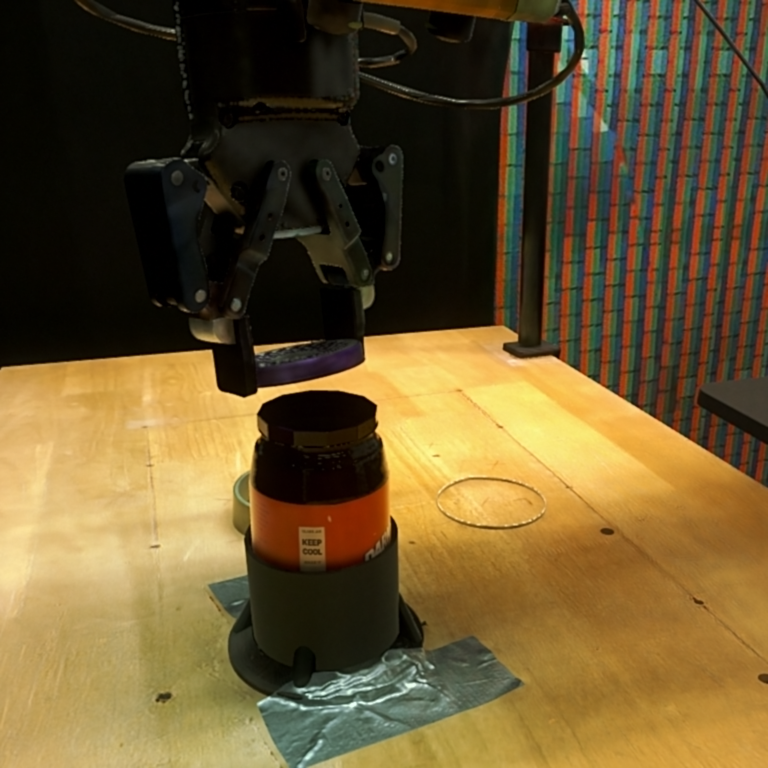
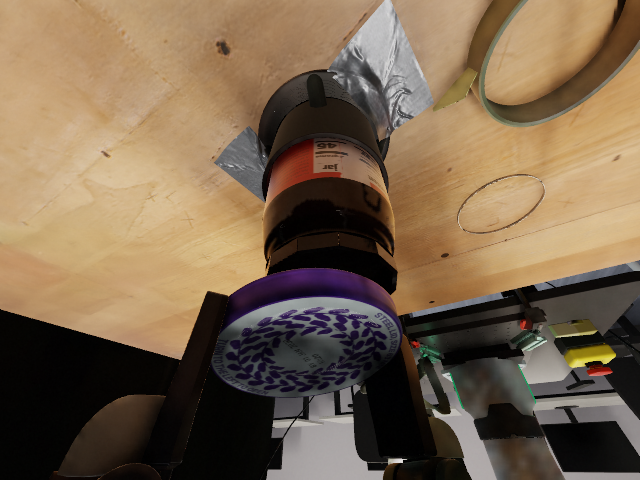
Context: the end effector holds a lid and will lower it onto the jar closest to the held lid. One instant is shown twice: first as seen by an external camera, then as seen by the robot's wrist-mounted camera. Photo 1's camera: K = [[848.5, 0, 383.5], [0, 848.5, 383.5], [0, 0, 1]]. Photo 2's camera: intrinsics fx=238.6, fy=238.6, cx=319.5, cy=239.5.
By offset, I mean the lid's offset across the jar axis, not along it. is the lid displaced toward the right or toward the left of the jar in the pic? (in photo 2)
toward the left

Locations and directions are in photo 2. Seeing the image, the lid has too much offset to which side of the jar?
The left

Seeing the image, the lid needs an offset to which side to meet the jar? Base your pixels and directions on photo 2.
The right

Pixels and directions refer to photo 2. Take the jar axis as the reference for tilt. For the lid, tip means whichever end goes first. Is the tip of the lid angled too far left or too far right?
Too far left

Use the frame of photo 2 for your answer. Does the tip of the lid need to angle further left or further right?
Further right

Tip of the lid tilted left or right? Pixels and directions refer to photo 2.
Left

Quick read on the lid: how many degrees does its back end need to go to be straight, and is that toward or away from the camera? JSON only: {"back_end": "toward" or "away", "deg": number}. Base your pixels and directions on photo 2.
{"back_end": "away", "deg": 11.1}

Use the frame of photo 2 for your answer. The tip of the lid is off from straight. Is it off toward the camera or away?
away

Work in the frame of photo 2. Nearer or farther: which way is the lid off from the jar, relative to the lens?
Nearer
